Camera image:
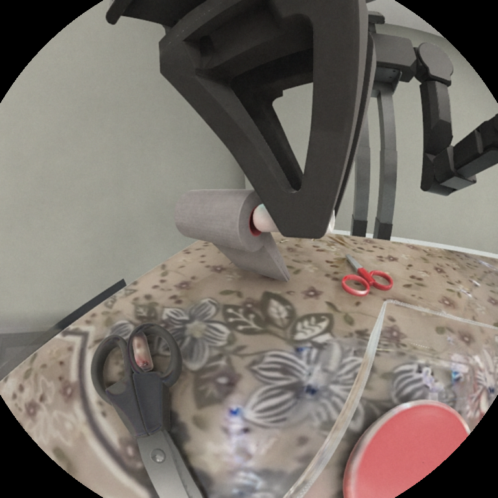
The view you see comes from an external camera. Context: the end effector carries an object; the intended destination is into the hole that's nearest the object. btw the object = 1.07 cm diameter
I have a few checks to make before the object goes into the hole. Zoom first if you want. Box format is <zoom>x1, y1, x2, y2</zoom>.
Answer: <zoom>230, 170, 360, 300</zoom>
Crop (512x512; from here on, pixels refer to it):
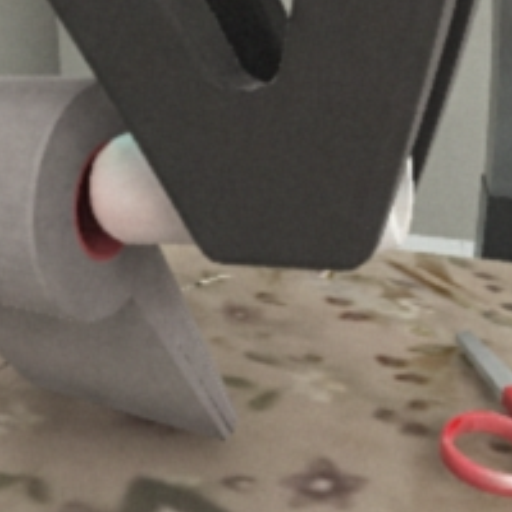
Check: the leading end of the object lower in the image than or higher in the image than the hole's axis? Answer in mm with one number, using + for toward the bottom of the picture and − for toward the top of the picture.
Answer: -1
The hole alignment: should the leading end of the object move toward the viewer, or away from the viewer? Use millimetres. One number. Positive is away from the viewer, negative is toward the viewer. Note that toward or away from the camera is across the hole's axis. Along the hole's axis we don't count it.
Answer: 3
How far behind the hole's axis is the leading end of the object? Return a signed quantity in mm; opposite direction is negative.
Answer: -3
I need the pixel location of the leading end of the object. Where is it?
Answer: (116, 189)
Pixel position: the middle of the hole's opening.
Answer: (109, 201)
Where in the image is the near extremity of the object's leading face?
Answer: (84, 185)
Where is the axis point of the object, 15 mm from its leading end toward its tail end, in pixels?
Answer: (256, 187)
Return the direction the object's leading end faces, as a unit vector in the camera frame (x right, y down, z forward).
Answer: [-0.80, -0.07, 0.59]
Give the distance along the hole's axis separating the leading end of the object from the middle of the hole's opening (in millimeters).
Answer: 2
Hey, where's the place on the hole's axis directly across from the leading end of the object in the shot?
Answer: (128, 203)
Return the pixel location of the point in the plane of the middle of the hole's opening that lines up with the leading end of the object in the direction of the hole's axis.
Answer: (96, 186)
